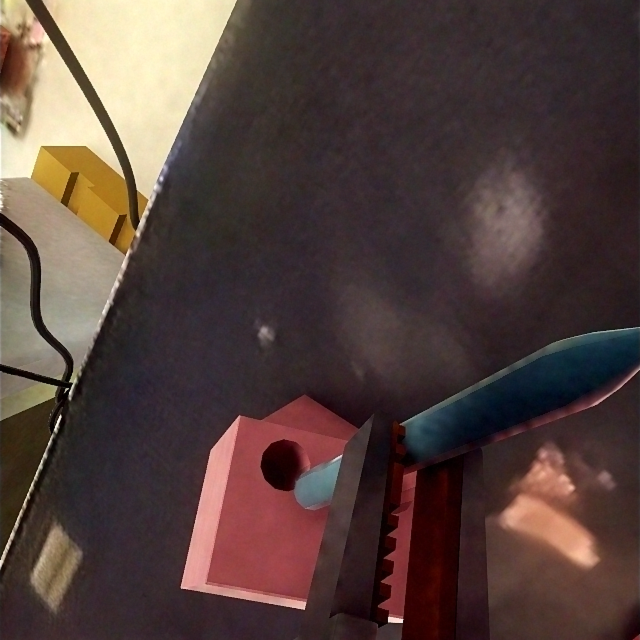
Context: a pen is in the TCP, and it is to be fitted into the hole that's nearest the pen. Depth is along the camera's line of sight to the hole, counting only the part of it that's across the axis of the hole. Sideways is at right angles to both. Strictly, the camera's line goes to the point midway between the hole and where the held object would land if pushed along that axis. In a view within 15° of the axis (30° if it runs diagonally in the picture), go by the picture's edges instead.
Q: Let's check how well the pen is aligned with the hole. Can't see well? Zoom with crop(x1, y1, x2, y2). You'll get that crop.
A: crop(190, 360, 400, 570)
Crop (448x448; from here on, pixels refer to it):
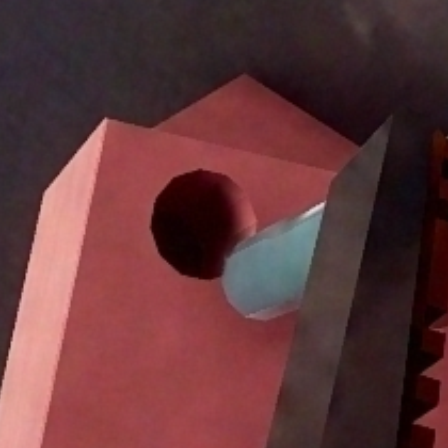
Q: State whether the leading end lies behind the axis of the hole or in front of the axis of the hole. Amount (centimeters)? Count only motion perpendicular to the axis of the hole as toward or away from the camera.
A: behind, 0.1 cm
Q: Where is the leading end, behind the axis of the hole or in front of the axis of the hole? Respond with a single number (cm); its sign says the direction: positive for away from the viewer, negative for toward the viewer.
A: 0.1
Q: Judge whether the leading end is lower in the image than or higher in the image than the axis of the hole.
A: lower
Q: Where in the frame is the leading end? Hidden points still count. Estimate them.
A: (257, 279)
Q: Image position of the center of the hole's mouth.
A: (204, 224)
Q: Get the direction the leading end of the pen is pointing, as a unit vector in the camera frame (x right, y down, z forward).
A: [-0.31, 0.35, 0.88]
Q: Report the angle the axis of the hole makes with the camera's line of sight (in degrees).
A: 18°
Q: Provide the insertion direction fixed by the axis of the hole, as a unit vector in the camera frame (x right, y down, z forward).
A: [-0.30, 0.37, 0.88]
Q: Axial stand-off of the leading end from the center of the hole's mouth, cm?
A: 0.7 cm
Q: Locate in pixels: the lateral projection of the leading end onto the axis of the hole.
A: (217, 215)
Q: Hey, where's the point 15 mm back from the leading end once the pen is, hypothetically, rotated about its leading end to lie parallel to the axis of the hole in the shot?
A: (292, 262)
